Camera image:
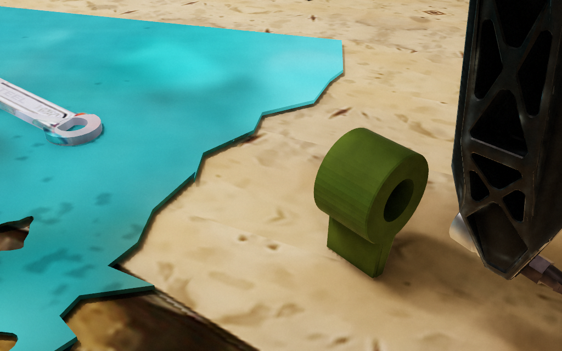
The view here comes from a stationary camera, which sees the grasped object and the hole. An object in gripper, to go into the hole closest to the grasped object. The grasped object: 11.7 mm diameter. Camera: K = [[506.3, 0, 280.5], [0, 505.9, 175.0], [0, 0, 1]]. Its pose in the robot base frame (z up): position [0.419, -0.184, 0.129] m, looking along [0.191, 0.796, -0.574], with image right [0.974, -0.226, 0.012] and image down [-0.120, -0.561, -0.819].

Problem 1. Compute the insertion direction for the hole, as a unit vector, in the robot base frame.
[-0.50, 0.87, 0.00]
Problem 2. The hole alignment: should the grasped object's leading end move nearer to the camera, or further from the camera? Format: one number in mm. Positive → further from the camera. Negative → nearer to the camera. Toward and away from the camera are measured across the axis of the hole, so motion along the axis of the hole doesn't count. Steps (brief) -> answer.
Leading end at [461, 219], hole at [399, 200]
Gap along the axis ≈ 20.8 mm
Pushed straight in, it lands at [401, 187]
Its miss has a component of 4.3 px nearer to the camera
Scale that way ≈ 1.34 px/mm
Offset = 4.3 / 1.34 = 3.2 mm
So: 3.2
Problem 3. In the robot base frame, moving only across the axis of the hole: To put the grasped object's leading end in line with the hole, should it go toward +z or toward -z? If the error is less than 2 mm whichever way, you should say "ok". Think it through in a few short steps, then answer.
Move toward the bottom of the picture ≈ 3.9 mm, along [-0.56, -0.32, -0.77]
Move further from the camera ≈ 3.2 mm, along [0.67, 0.38, -0.64]
z: 3.9 × -0.77 + 3.2 × -0.64 = -5.1 mm
So: -z
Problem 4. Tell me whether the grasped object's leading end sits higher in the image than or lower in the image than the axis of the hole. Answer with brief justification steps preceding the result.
Leading end at [461, 219], hole at [399, 200]
Gap along the axis ≈ 20.8 mm
Pushed straight in, it lands at [401, 187]
Its miss has a component of 12.6 px toward the top of the picture
Scale that way ≈ 3.21 px/mm
Offset = 12.6 / 3.21 = 3.9 mm
So: higher
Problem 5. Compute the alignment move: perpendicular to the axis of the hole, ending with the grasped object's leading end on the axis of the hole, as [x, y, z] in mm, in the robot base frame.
[0.0, 0.0, -5.1]
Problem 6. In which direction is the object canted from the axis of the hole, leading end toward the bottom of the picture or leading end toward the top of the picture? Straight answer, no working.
up
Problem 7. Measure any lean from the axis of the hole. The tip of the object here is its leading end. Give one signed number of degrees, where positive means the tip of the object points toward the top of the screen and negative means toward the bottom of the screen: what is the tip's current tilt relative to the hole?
4
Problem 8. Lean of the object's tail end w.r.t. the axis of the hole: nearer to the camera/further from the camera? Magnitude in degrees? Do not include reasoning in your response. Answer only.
2 degrees nearer
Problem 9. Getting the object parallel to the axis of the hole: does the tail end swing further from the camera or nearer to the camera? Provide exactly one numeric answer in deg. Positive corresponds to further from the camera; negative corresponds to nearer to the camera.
2
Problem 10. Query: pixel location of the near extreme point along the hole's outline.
[389, 195]
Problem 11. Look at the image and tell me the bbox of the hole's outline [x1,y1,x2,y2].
[383, 178, 413, 222]
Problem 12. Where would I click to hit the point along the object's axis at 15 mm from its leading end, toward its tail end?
[508, 249]
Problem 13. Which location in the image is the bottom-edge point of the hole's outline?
[386, 221]
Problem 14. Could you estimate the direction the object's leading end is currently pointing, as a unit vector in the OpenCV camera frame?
[-0.62, -0.48, 0.62]
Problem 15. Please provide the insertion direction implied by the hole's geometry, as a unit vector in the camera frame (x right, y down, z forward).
[-0.68, -0.43, 0.60]
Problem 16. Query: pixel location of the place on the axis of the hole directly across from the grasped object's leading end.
[457, 233]
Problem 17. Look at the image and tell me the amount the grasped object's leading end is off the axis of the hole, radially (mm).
5.1
